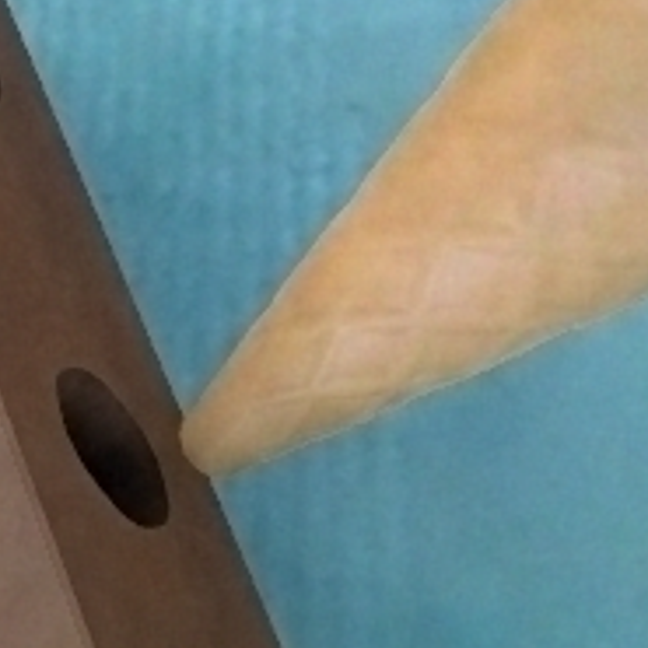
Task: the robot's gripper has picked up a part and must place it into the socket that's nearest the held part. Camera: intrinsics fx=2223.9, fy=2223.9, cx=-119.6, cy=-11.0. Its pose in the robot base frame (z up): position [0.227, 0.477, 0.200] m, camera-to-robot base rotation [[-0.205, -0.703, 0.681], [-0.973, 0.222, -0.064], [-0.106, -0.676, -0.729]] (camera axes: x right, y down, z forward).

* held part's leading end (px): (191, 459)
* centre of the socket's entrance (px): (113, 446)
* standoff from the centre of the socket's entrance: 2.6 mm
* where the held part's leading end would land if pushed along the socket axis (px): (165, 475)
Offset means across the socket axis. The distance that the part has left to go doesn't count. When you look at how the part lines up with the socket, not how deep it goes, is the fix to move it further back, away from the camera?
No
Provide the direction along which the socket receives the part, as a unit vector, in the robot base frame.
[0.00, 0.84, -0.55]
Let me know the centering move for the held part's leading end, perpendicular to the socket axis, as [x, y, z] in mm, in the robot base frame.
[-0.1, 4.2, 6.4]
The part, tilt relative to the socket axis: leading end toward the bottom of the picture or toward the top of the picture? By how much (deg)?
6° down
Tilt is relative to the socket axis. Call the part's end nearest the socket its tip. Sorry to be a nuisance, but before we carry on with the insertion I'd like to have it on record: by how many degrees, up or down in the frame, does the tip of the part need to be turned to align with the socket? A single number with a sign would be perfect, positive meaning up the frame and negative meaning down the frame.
+6°
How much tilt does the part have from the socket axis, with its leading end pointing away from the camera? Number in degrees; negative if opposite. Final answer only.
-1
